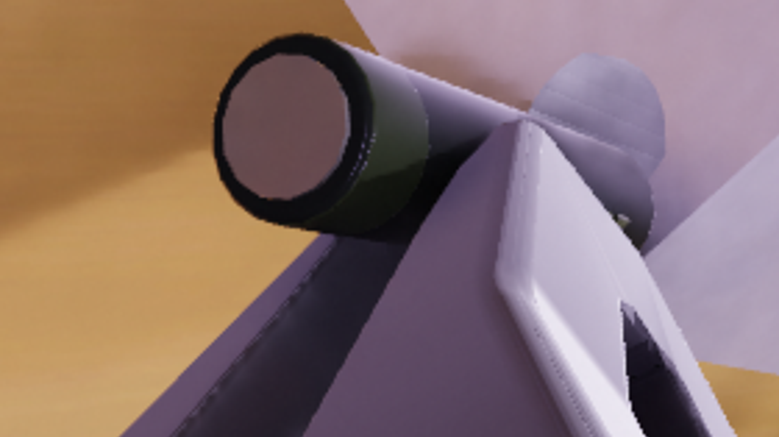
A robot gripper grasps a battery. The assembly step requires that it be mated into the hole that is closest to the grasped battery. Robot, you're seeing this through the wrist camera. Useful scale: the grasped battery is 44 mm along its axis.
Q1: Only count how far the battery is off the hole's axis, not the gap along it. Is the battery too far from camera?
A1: No
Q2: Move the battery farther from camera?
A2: Yes
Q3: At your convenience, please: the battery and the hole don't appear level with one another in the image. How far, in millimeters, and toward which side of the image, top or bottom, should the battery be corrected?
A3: Toward the top, 6 mm
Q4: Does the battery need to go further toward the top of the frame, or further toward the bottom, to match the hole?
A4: Further toward the top
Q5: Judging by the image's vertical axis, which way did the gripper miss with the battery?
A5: Down
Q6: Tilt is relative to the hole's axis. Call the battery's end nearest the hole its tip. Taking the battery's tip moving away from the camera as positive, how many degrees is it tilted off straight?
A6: 8°
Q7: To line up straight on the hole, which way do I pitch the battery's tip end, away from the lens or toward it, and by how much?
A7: Toward the lens, 8°
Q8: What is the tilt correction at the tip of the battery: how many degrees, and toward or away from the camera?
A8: 8° toward the camera
